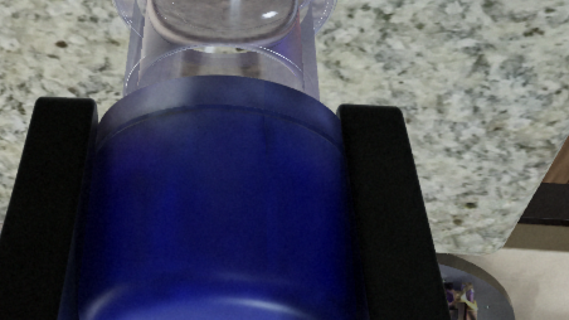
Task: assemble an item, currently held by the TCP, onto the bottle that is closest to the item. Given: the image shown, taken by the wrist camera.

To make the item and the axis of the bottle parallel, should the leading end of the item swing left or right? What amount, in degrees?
0.3 degrees right
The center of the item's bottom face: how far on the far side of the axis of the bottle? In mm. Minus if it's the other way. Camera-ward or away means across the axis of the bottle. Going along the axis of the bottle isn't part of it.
-0.4
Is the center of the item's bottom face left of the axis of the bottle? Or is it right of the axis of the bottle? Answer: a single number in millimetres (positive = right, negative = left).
0.3
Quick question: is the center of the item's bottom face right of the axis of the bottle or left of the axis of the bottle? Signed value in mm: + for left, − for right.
-0.3
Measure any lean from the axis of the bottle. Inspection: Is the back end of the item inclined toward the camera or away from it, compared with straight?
The back end is inclined 3.6° away from the camera.
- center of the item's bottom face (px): x=221, y=145
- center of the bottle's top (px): x=219, y=101
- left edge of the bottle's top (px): x=121, y=97
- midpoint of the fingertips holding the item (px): x=221, y=160
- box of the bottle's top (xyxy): [122, 35, 320, 156]
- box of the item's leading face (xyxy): [96, 73, 349, 203]
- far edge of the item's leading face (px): x=219, y=203
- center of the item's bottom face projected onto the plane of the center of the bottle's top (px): x=222, y=99
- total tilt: 3.6 degrees
